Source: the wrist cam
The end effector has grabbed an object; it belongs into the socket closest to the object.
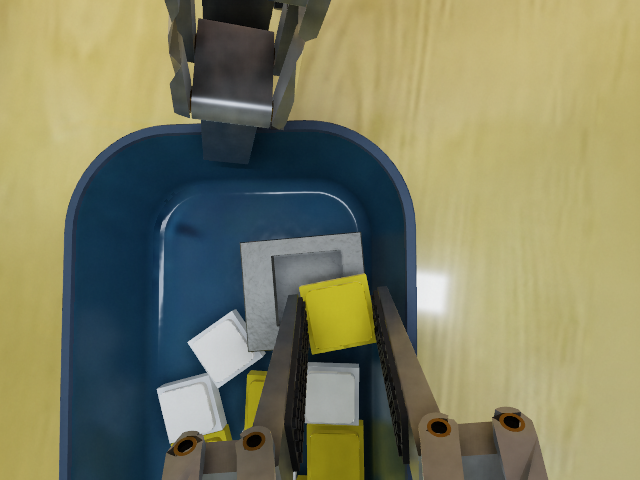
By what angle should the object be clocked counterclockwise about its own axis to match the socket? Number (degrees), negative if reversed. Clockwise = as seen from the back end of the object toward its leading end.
-6
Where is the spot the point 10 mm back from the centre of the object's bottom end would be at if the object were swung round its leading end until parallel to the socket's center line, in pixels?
(338, 314)
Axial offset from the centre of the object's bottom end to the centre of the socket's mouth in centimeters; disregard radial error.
Unclear when looking along the axis: about 0.00 to 2.00 cm. A side view would help.
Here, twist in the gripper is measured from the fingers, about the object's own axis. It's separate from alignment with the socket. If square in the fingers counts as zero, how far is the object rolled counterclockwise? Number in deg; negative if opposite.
6
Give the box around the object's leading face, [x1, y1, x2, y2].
[300, 273, 377, 350]
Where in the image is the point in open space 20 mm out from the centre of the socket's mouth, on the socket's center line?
(305, 290)
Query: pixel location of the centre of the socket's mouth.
(308, 288)
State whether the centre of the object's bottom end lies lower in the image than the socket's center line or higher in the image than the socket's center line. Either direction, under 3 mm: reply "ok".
lower
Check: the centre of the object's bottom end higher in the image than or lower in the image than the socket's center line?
lower
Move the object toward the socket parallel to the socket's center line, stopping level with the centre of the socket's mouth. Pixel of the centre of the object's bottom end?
(339, 308)
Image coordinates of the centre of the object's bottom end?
(338, 311)
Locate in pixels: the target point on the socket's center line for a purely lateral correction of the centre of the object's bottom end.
(306, 290)
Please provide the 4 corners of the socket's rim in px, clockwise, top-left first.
(270, 255), (341, 249), (347, 321), (276, 326)
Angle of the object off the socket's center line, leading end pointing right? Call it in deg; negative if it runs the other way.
0
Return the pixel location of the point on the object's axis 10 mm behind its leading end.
(338, 314)
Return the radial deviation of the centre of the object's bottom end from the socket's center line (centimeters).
1.86 cm
